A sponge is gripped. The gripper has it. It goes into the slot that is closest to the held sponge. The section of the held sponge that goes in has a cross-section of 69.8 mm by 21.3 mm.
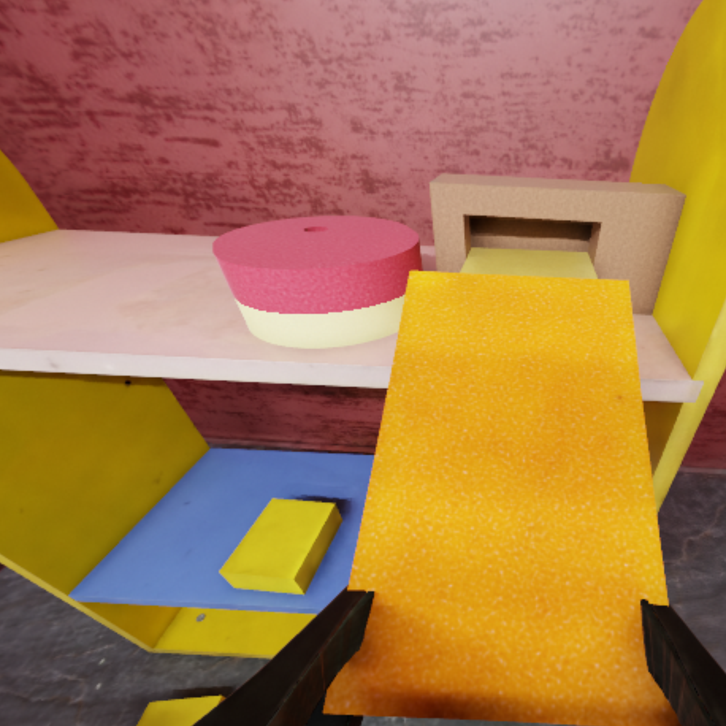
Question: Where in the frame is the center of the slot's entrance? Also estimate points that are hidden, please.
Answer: (531,241)
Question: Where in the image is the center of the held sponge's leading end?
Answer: (518,298)
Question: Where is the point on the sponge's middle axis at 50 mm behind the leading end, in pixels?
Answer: (512,432)
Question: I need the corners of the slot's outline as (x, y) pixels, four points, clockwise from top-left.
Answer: (463,214), (601,221), (593,266), (465,260)
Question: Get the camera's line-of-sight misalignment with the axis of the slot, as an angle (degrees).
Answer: 13°
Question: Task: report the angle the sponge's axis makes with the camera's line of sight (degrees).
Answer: 47°
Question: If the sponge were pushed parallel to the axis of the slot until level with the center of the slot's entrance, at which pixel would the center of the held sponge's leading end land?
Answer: (520,236)
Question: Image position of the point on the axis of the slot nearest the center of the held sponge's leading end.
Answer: (534,305)
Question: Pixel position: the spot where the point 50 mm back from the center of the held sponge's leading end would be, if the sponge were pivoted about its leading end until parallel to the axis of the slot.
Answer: (515,377)
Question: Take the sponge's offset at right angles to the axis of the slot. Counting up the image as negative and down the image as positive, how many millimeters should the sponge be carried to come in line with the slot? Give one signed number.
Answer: +2.4 mm
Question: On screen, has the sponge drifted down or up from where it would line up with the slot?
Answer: Up
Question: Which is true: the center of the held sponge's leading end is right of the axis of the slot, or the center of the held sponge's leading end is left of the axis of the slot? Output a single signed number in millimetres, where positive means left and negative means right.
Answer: 5.6
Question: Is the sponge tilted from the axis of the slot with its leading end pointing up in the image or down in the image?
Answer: up
